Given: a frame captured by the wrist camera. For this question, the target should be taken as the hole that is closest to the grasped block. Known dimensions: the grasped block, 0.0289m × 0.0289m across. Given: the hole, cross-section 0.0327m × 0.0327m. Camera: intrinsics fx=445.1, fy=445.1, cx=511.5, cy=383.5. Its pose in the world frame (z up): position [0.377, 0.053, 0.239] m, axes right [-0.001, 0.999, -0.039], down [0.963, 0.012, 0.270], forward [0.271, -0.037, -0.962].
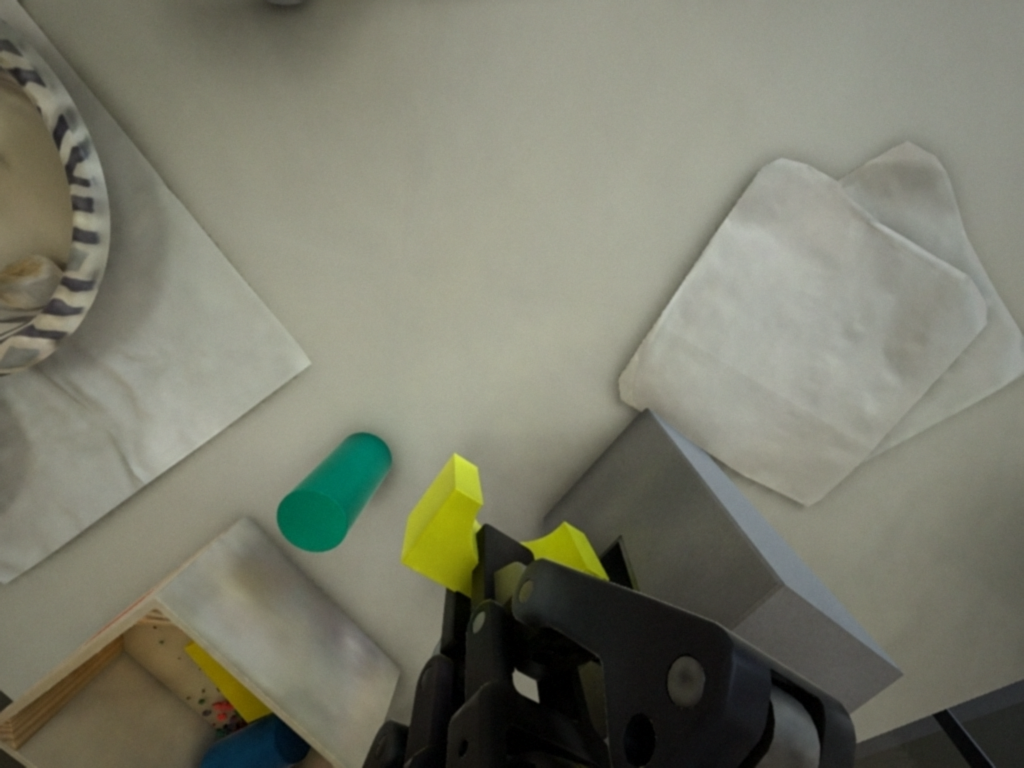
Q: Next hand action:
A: Swing the grasped block's tail end 4 degrees up in the image and 5 degrees away from the camera, pivoting on its leading end. Roll it 9 degrees clockwise, as seen from its tail end. Shift the grasped block 8.0 mm towards the camera. Then push it straight in.
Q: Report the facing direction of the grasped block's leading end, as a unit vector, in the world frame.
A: [0.60, 0.80, -0.11]
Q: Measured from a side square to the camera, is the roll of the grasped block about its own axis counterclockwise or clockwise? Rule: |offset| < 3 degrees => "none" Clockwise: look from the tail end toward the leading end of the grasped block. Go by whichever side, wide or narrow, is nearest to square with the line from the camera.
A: Clockwise
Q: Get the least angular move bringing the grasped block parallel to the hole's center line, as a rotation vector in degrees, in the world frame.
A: [5, -4, -1]
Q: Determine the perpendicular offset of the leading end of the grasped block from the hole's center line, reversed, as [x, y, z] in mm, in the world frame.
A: [-3.3, 2.5, 6.8]
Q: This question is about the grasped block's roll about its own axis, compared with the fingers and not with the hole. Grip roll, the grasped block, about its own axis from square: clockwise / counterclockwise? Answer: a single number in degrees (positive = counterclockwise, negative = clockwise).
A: 8
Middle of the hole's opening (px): (595, 602)
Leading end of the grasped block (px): (571, 585)
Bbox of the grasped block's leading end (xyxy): [539, 533, 609, 647]
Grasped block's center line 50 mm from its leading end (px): (455, 518)
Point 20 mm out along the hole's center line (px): (550, 570)
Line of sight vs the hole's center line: 59 degrees
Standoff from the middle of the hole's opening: 6.7 mm
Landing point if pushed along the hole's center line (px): (585, 595)
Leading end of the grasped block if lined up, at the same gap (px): (580, 591)
